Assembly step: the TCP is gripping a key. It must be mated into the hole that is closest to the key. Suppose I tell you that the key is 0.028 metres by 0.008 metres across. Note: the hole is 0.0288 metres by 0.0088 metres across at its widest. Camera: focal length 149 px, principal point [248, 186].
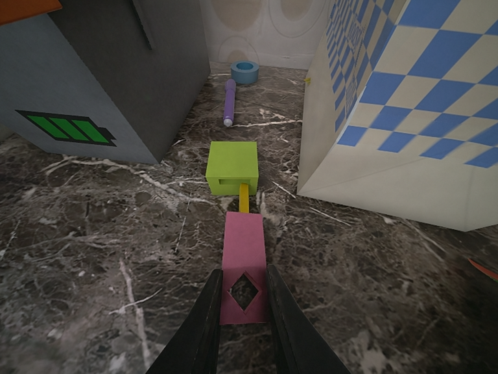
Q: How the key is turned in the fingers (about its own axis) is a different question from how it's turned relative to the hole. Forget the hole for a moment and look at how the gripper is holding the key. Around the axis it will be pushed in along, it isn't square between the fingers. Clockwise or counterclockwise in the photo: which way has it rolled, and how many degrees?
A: clockwise, 12 degrees
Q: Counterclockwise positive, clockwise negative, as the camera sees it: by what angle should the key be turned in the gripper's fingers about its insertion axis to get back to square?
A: 12°
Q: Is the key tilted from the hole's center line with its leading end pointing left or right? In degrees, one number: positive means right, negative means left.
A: 0
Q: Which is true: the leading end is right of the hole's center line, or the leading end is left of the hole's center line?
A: Right
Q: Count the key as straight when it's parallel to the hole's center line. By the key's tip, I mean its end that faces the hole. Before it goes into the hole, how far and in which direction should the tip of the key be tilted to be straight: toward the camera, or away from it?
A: 6° toward the camera
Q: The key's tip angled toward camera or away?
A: away
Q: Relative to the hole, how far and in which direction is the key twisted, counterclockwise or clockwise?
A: It's twisted 11° clockwise.
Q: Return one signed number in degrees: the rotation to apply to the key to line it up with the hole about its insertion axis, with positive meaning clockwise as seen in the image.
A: -11
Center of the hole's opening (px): [235, 182]
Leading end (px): [243, 184]
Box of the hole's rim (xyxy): [218, 179, 251, 184]
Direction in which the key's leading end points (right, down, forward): [-0.02, -0.80, 0.61]
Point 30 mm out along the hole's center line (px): [233, 213]
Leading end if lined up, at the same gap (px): [234, 182]
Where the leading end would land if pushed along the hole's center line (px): [243, 183]
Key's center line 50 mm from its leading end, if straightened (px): [243, 240]
